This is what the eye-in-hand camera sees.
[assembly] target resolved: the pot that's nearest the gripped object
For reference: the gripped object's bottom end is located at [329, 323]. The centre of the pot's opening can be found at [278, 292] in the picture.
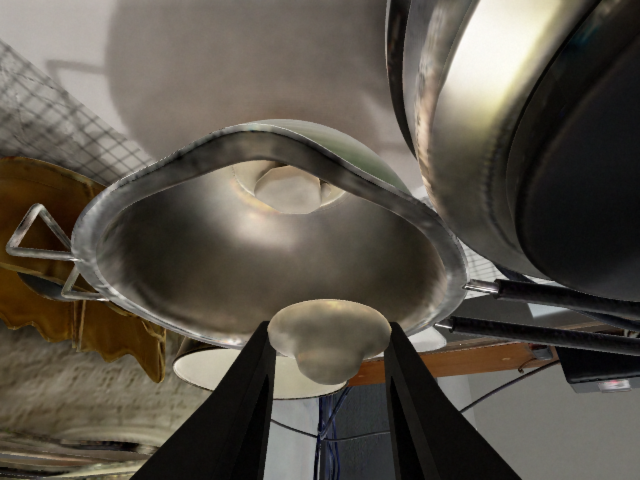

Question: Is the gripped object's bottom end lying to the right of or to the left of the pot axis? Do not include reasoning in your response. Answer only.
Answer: right

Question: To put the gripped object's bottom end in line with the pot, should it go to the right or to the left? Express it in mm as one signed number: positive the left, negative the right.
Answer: 17.0

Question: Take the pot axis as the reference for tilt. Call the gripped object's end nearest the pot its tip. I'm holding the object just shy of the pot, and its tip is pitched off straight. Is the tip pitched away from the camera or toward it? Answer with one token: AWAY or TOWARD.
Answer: AWAY

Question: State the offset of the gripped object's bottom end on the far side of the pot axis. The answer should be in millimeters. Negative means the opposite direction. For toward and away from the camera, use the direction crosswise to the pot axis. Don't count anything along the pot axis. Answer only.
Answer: -13.4

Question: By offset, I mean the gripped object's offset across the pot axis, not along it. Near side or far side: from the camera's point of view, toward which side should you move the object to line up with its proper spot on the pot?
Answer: Far side

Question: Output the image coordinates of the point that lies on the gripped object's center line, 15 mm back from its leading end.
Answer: [328, 374]

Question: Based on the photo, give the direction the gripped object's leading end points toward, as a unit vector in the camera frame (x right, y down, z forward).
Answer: [0.02, -0.80, 0.59]

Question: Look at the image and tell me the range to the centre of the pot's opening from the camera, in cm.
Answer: 13.4 cm

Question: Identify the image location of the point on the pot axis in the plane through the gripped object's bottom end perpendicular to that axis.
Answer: [273, 335]

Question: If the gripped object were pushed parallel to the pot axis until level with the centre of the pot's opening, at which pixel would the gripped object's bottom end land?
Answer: [330, 277]

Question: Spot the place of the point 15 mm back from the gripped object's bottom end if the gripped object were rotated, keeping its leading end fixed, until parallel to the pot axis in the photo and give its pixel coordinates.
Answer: [327, 375]
